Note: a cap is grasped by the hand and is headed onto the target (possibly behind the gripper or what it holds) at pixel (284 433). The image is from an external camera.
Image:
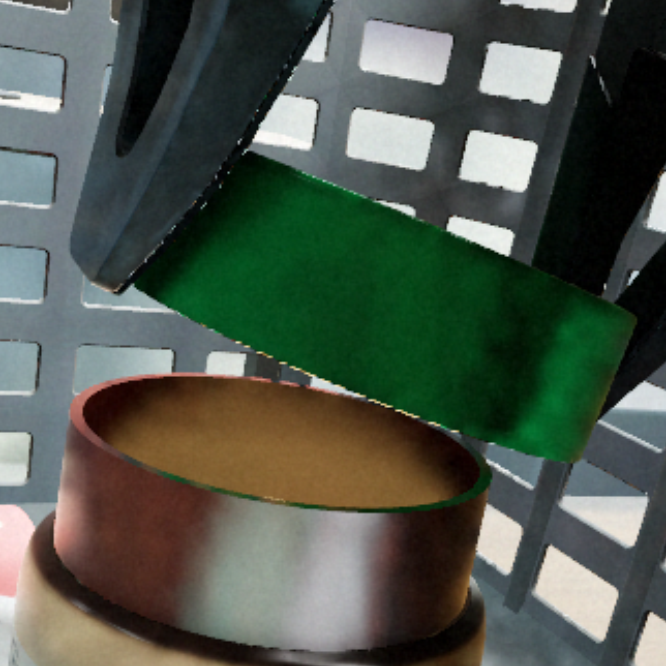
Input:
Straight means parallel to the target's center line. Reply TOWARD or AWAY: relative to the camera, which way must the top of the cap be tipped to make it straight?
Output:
TOWARD

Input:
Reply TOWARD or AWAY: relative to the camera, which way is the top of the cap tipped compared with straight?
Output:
AWAY

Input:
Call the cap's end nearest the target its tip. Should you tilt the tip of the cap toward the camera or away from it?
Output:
away

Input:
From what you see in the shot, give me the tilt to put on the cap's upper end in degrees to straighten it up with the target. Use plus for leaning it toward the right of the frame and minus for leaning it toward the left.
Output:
-12°

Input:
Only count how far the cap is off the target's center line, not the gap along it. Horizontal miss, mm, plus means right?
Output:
7.4 mm

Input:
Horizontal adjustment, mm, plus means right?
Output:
-7.4 mm
